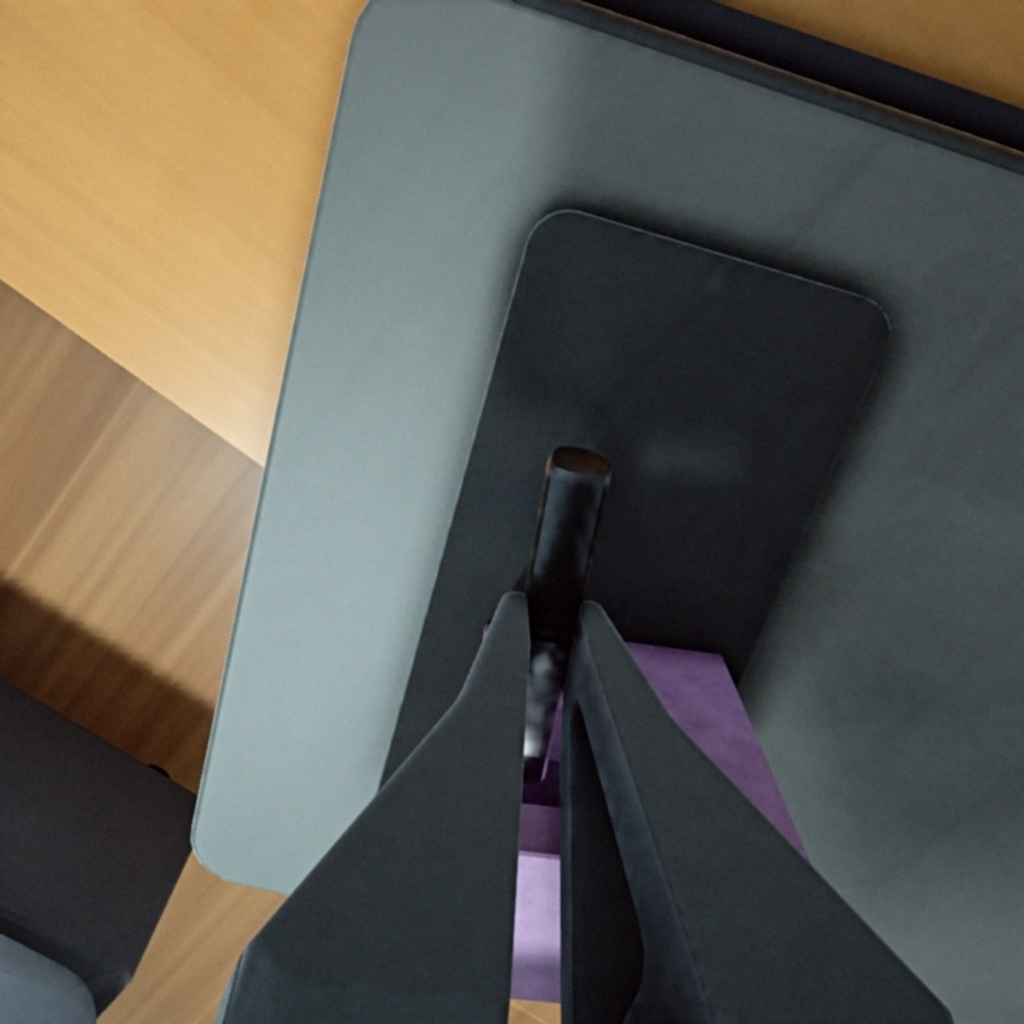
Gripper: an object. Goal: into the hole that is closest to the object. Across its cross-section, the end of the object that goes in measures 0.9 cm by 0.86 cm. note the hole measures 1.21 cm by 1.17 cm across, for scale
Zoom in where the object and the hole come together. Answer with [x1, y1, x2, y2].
[350, 560, 630, 840]
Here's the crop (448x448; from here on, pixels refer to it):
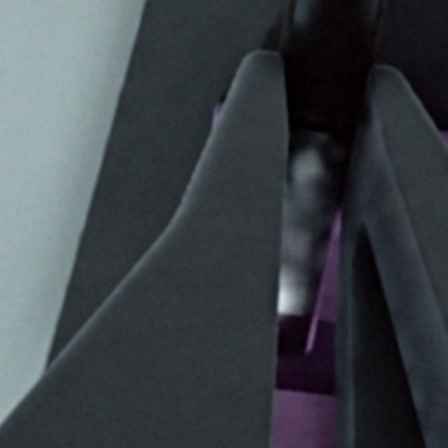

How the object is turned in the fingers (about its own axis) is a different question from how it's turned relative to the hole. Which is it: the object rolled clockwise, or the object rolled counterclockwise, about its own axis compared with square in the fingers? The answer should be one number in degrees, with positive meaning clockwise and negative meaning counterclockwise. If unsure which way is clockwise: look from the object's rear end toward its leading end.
6.0

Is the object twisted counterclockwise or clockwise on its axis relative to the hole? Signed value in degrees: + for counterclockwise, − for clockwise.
-6.1

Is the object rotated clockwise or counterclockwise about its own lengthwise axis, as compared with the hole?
Clockwise
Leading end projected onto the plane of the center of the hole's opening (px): (271, 338)

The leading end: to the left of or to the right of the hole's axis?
Left

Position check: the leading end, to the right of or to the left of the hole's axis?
Left
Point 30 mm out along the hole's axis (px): (349, 115)
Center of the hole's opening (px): (302, 354)
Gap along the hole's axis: 1.2 mm

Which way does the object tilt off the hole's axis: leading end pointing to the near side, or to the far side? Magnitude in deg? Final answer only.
Far side, 8.7°

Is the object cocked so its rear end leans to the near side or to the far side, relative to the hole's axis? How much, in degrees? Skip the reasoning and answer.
Near side, 8.7°
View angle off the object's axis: 43.2°
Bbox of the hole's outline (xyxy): [249, 315, 357, 395]

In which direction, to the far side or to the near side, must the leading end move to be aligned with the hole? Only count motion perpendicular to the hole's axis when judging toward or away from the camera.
Near side
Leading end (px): (273, 329)
